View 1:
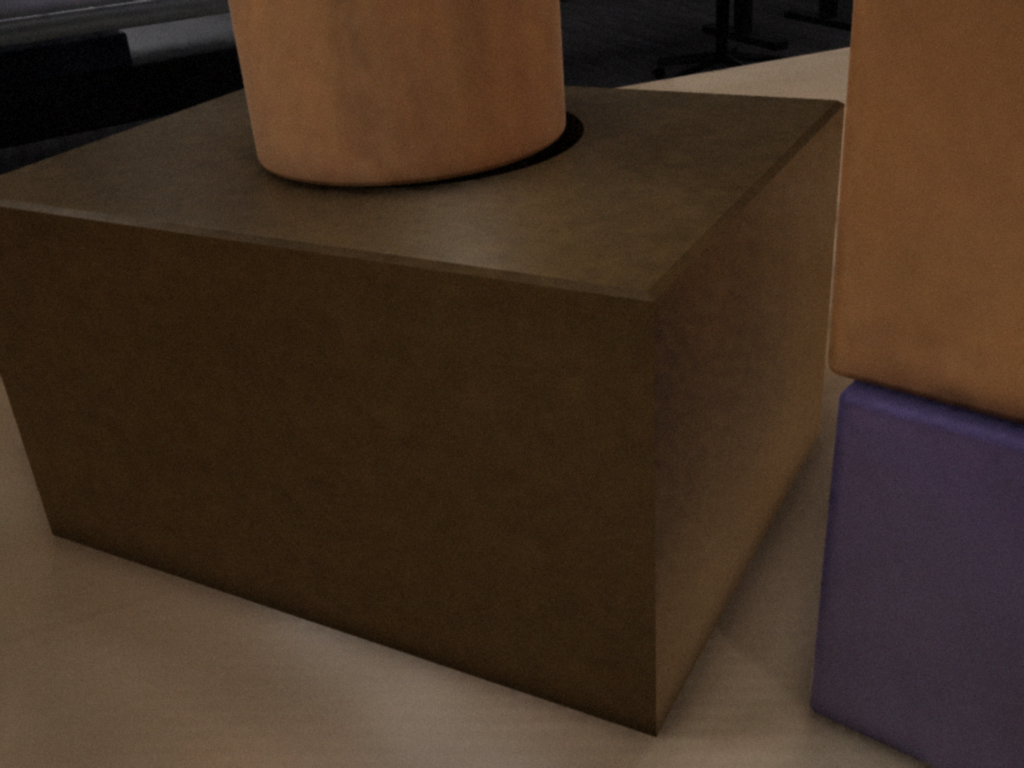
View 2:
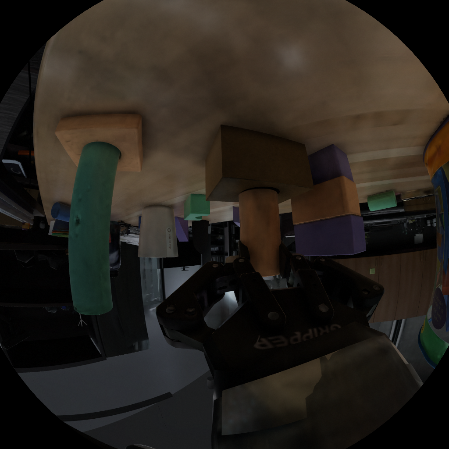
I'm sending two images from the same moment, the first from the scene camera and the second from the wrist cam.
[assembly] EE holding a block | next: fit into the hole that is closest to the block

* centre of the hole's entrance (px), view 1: [429, 137]
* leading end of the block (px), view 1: [413, 139]
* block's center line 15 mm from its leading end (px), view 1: [398, 13]
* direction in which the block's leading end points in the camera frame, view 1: [0.08, 0.88, 0.47]
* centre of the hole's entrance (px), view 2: [259, 193]
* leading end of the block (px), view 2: [257, 194]
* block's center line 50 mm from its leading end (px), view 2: [260, 246]
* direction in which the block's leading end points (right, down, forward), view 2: [-0.02, -0.99, 0.13]
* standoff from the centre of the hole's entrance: 0.5 mm
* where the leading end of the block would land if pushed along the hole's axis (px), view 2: [257, 194]
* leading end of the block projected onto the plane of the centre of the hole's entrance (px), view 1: [414, 142]
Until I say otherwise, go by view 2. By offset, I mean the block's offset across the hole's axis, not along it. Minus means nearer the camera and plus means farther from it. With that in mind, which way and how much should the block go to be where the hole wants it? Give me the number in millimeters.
-1.8 mm
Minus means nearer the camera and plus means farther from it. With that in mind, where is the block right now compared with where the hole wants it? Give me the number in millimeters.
+1.8 mm
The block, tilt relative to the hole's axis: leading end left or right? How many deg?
right, 0.7 degrees
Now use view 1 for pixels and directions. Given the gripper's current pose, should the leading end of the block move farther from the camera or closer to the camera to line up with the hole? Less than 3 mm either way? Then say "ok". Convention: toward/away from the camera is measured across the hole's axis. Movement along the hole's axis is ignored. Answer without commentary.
ok
